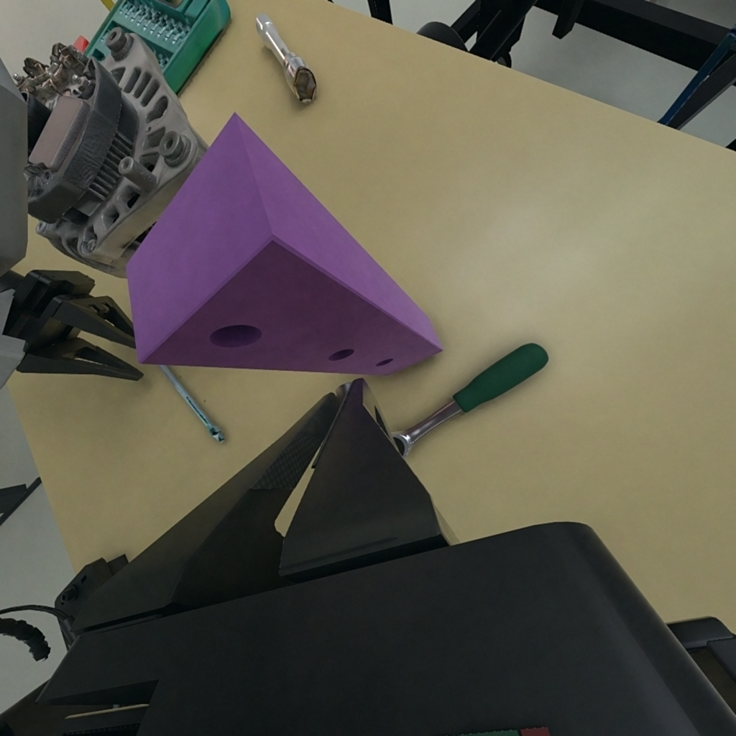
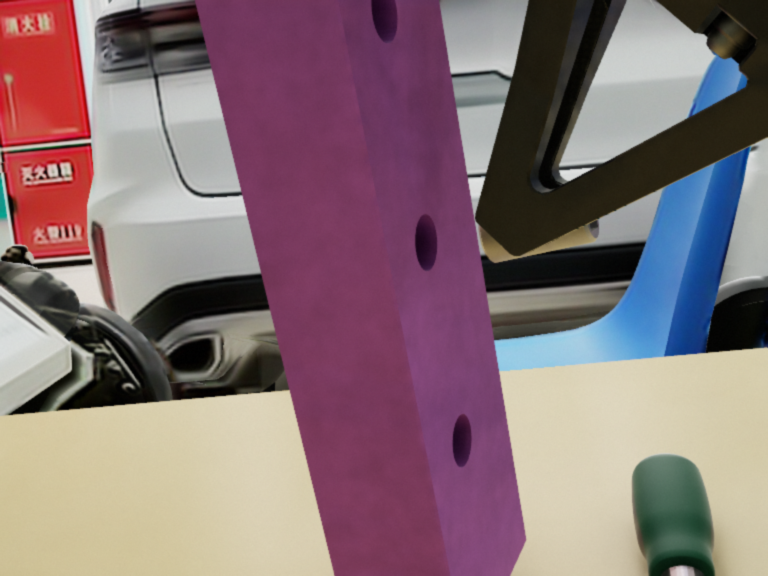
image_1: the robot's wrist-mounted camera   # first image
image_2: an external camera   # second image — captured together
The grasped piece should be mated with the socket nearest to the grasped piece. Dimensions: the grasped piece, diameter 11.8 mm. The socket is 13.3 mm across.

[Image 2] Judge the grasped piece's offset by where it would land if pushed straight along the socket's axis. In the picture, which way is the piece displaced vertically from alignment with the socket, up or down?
Up
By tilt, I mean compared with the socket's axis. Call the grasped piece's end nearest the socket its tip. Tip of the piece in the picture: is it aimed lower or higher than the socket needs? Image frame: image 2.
lower
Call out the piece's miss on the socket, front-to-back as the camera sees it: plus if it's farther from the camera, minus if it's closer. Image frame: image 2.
-2.2 mm
